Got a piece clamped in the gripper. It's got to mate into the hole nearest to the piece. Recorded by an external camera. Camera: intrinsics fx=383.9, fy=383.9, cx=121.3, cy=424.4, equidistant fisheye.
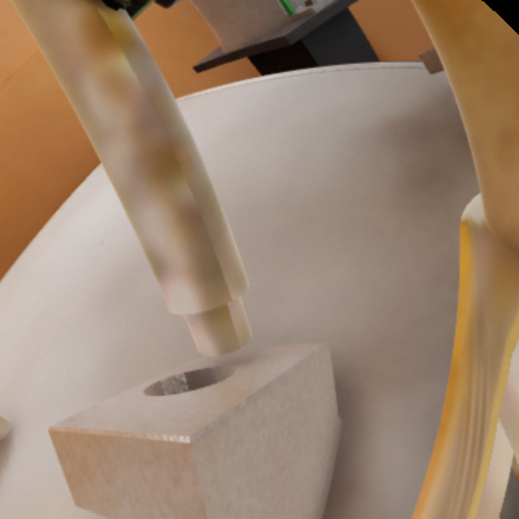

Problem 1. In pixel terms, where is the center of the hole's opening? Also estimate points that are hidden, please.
(188,380)

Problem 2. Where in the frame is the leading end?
(224,341)

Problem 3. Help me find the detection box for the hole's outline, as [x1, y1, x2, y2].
[143, 366, 234, 396]

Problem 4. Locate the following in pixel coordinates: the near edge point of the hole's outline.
(188,391)

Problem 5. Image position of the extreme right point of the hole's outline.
(235,369)

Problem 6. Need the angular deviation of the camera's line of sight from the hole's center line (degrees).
78.3°

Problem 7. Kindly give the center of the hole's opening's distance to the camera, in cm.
8.1 cm

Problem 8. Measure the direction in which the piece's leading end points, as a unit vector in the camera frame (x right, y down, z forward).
[0.41, 0.77, 0.50]

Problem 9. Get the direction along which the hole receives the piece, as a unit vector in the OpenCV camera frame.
[0.28, 0.92, 0.27]

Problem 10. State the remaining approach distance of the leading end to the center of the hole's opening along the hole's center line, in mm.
4.6 mm

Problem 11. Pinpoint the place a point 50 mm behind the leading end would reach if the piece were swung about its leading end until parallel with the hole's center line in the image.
(166,145)

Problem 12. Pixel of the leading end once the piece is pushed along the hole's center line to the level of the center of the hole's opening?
(229,360)

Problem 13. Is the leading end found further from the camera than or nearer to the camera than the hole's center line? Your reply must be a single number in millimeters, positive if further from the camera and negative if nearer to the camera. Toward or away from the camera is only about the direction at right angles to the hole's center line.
12.2

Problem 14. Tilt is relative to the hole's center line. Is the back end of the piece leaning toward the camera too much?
Yes

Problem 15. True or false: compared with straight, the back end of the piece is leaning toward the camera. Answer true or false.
true

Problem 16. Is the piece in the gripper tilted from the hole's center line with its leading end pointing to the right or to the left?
Right
